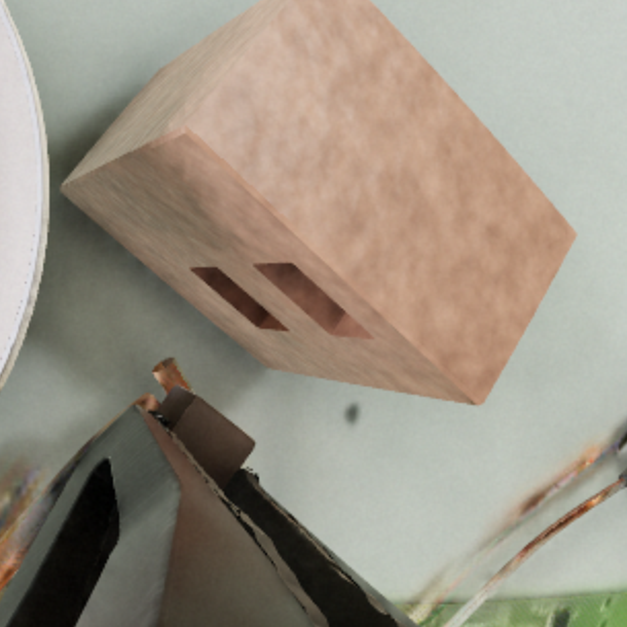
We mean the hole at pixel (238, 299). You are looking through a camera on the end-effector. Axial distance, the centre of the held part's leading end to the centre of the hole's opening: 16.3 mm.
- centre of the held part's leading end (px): [217, 412]
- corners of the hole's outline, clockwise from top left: [188, 267], [216, 266], [291, 331], [258, 328]
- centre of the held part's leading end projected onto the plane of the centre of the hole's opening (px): [281, 320]
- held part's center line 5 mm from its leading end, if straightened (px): [196, 441]
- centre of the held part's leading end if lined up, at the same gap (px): [175, 386]

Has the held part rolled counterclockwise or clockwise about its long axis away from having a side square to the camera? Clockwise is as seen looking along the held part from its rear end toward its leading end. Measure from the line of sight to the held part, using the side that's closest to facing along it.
clockwise

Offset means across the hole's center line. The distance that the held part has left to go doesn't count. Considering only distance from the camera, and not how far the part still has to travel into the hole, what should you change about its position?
Move it farther from the camera

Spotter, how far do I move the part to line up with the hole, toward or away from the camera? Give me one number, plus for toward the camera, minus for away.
-4.2 mm

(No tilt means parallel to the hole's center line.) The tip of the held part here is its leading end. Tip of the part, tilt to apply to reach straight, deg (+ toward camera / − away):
-4°
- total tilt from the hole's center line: 4°
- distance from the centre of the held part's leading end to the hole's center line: 8.1 mm
